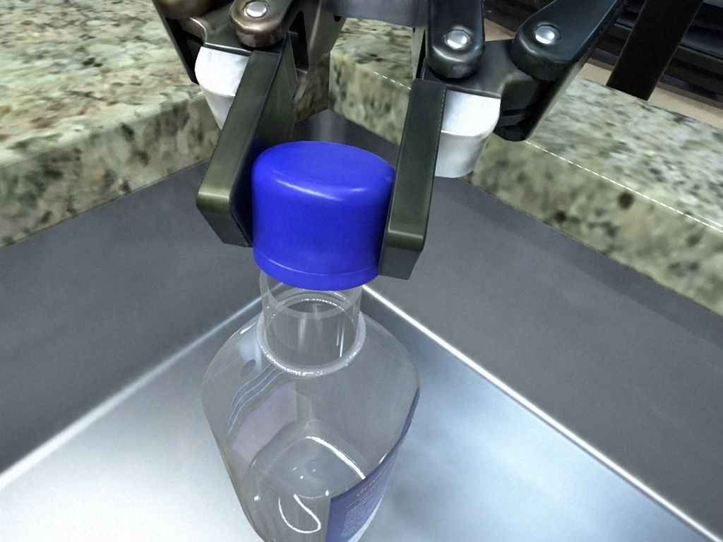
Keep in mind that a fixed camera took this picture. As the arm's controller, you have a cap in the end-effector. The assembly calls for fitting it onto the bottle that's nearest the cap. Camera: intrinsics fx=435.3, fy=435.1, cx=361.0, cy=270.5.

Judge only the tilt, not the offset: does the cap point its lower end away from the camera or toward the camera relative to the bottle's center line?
Toward
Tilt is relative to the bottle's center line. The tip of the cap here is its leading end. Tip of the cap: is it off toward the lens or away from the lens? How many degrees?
Toward the lens, 14°
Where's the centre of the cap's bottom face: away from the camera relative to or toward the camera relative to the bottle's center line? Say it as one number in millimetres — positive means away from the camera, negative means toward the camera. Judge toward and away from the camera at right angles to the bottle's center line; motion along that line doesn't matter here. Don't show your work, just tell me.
-1
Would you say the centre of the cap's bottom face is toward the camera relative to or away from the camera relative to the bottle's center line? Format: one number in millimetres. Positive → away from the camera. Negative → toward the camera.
-1
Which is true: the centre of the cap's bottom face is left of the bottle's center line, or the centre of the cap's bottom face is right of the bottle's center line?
Right
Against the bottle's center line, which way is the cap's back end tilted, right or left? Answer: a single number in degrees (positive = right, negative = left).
3
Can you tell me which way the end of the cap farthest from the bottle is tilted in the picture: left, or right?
Right
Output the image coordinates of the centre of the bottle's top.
(312, 277)
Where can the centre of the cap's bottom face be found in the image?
(319, 253)
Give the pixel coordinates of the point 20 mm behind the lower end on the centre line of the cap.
(327, 170)
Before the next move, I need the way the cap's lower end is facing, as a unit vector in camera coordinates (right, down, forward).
[-0.13, 0.84, 0.53]
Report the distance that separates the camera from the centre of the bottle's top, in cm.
10.7 cm
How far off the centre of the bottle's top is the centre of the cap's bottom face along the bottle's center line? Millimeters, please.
9 mm
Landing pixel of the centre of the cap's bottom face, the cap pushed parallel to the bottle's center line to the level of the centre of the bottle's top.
(318, 279)
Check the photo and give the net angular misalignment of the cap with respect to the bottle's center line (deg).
14 degrees
